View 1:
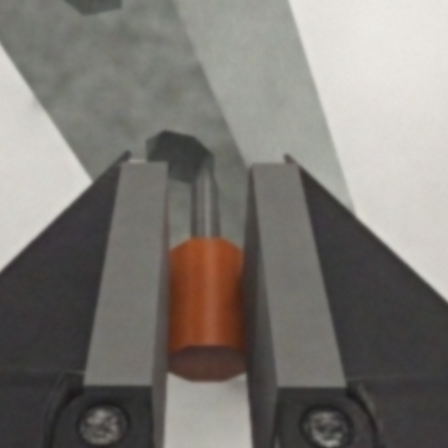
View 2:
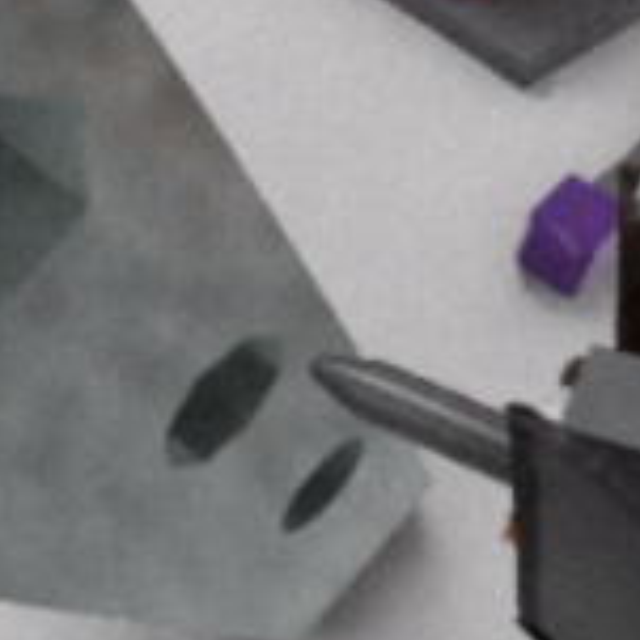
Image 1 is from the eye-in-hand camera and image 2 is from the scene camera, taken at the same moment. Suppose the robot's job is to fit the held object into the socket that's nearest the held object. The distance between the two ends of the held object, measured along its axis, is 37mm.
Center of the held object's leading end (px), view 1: [204, 168]
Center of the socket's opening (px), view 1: [179, 158]
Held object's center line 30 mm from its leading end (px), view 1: [206, 320]
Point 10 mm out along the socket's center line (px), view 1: [162, 198]
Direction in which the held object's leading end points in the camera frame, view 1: [0.00, -0.77, 0.64]
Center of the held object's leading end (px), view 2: [313, 364]
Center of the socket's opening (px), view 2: [225, 403]
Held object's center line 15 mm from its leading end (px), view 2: [486, 441]
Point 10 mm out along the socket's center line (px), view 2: [314, 478]
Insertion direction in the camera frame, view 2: [-0.68, -0.61, 0.41]
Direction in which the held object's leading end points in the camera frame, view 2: [-0.86, -0.41, 0.31]
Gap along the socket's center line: 4 mm
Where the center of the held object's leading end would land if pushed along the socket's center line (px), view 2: [275, 335]
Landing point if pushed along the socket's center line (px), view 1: [211, 152]
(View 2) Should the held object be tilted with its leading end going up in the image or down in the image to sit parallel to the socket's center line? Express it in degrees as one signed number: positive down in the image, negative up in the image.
-15
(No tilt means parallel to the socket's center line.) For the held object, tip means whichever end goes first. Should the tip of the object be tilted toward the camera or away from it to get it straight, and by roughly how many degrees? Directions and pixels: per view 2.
Away from the camera, 8°
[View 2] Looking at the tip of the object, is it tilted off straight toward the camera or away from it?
Toward
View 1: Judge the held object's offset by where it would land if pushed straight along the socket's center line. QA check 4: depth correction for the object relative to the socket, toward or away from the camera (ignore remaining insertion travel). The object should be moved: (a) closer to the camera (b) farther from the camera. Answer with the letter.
b
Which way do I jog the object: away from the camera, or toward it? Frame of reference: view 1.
away
